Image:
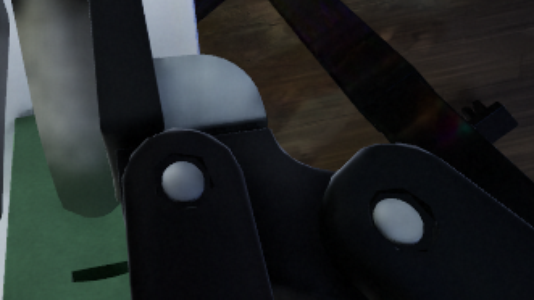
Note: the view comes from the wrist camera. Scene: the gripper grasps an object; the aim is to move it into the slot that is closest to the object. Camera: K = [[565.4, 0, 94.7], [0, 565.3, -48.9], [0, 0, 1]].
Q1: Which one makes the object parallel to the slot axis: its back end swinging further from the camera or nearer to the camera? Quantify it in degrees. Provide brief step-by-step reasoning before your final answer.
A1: If it were straight, the object would be seen about 44° from end-on
It's seen about 29° from end-on
Its back end leans 44 - 29 = 15° nearer to the camera, so its leading end points further from the camera
=> Further, 15°
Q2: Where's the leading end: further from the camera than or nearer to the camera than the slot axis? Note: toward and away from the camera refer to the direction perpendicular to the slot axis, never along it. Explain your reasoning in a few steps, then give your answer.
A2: Leading end at (97, 212), slot at (103, 272)
Gap along the axis ≈ 26.1 mm
Pushed straight in, it lands at (112, 285)
Its miss has a component of 15.2 px nearer to the camera
Scale that way ≈ 3.27 px/mm
Offset = 15.2 / 3.27 = 4.6 mm
=> Nearer
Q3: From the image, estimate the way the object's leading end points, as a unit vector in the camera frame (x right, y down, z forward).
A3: [0.12, 0.79, 0.60]
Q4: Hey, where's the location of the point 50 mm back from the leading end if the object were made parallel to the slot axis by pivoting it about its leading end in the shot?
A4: (63, 42)
